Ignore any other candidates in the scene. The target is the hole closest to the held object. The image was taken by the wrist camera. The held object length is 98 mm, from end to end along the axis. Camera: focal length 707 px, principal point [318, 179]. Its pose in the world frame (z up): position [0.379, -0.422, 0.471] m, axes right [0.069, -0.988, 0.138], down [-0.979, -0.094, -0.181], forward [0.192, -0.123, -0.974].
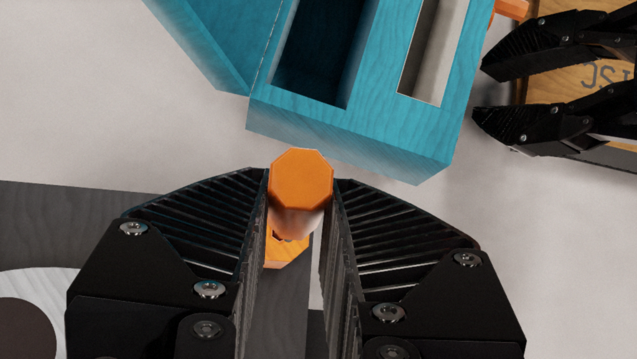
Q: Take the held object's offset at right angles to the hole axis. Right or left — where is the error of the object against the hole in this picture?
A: Right
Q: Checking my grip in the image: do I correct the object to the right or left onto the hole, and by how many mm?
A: Left, 1.2 mm
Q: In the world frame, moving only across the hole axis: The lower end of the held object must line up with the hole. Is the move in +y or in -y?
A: +y
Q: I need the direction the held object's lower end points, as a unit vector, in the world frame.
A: [-0.02, -0.07, -1.00]
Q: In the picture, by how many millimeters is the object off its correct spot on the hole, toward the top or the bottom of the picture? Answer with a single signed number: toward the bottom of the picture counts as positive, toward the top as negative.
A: +4.1 mm
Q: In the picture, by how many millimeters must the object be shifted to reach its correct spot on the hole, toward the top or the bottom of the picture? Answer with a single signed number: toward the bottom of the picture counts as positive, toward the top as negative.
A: -4.1 mm
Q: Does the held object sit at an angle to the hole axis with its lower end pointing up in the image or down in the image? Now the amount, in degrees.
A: Down, 2 deg
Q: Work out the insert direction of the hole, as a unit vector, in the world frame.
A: [0.00, 0.00, -1.00]
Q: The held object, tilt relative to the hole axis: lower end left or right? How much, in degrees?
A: Right, 4 deg
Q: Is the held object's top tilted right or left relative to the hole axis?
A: Left
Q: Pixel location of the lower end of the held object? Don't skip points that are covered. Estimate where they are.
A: [288, 237]
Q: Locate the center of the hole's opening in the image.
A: [280, 231]
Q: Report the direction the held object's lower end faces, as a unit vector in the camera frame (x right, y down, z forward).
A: [-0.07, 0.21, 0.97]
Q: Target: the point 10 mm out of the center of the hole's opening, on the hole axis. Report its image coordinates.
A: [283, 228]
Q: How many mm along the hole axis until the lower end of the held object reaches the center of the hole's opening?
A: Unclear from nearly end-on: about 8 to 36 mm. A look from the side would help.
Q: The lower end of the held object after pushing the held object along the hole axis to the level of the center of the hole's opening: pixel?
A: [283, 242]
